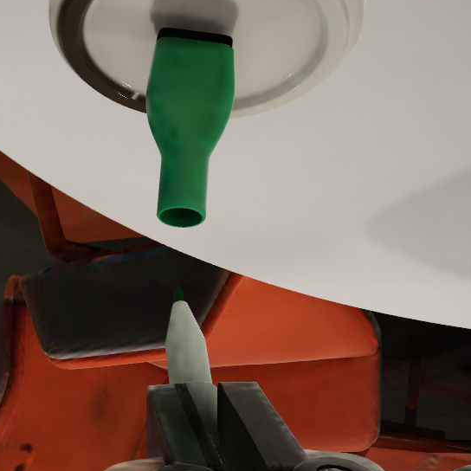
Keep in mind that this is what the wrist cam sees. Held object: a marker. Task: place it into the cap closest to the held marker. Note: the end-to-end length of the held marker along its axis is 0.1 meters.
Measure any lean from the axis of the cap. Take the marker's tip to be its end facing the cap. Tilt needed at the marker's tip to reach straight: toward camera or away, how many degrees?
Toward, 6.3°
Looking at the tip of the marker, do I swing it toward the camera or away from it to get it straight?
Toward
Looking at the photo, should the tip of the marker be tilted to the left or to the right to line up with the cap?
To the right.
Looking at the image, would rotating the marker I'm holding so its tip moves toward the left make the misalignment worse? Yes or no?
Yes
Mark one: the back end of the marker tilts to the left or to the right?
right
